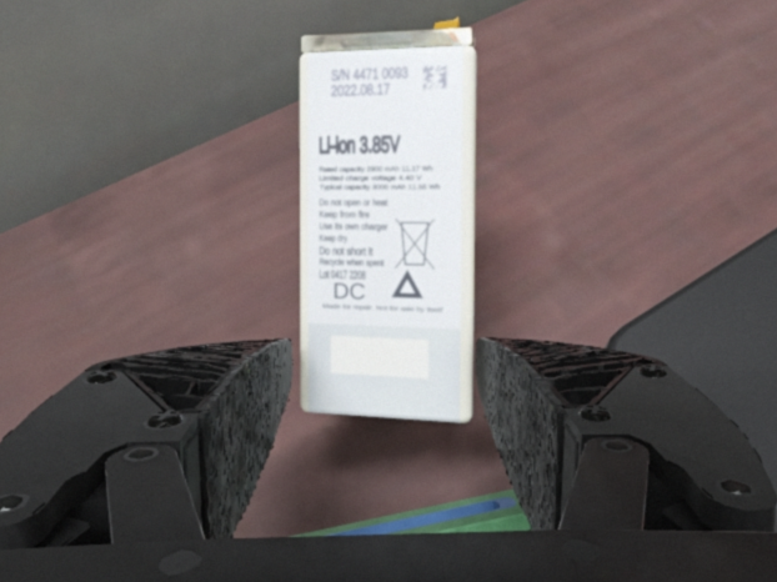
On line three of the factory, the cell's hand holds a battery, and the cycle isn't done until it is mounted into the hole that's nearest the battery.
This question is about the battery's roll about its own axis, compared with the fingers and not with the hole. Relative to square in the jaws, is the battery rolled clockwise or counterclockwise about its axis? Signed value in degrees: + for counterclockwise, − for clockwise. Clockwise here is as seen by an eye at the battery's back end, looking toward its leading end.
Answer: -16

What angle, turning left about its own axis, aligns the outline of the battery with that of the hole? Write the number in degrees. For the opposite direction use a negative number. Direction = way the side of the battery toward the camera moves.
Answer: -17

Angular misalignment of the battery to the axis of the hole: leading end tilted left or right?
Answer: Left

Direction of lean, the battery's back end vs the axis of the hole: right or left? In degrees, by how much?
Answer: Right, 10°

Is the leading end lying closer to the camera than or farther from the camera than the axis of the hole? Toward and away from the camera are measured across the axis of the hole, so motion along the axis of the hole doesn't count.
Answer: Closer

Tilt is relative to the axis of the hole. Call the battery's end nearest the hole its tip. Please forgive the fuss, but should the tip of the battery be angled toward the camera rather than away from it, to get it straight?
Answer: Yes

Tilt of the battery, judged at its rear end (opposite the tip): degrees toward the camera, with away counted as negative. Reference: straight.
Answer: 12°
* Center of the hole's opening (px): [402, 524]
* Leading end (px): [384, 416]
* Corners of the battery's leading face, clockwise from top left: [298, 413], [306, 408], [473, 420], [470, 425]
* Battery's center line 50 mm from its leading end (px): [385, 215]
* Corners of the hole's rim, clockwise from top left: [306, 540], [495, 499], [502, 508], [300, 551]
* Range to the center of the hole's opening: 18.4 cm
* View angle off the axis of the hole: 77°
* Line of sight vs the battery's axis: 74°
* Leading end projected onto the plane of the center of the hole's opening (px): [404, 529]
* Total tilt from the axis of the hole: 16°
